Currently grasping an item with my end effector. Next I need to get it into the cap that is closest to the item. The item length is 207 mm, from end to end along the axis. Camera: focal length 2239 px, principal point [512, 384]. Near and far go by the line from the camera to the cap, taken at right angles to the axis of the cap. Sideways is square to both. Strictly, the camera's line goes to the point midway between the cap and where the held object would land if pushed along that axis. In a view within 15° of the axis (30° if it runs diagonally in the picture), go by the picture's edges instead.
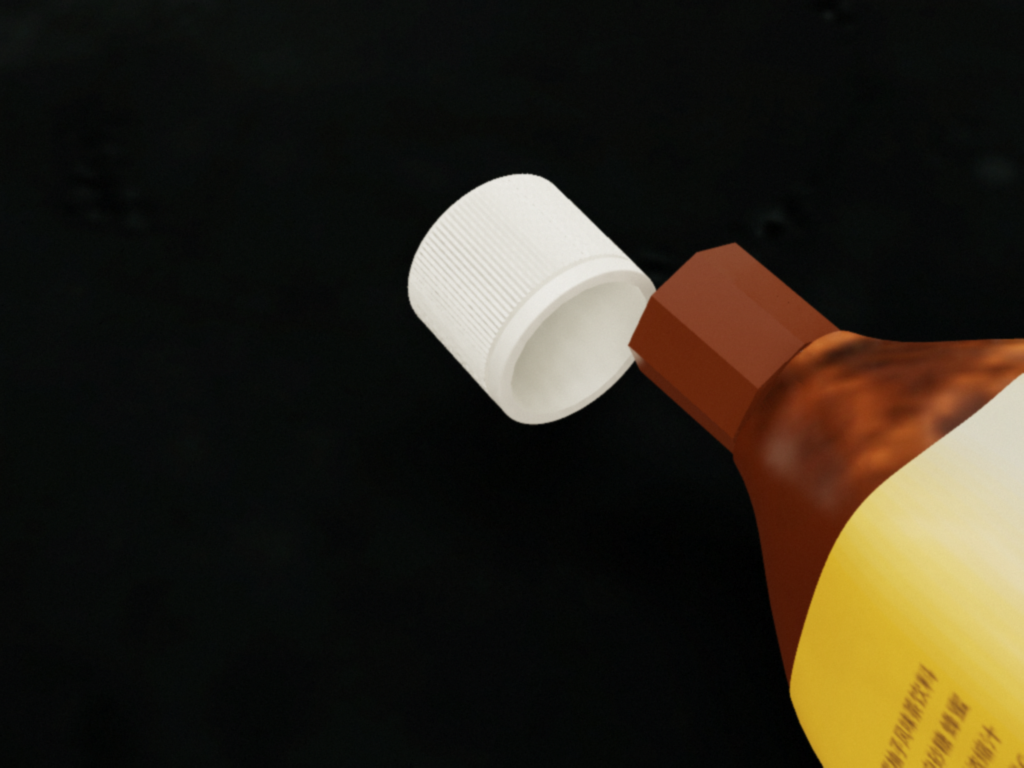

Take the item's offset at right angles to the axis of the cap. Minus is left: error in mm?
15.5 mm
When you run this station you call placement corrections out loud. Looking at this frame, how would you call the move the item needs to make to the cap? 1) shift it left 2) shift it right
1
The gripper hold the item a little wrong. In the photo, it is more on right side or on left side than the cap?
Right side
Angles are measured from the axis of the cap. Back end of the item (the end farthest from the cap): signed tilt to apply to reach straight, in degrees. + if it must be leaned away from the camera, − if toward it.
-5°
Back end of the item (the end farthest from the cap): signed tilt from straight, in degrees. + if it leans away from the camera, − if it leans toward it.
5°
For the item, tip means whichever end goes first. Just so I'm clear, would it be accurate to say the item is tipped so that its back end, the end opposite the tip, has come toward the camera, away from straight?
No
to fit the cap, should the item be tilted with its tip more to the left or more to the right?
right
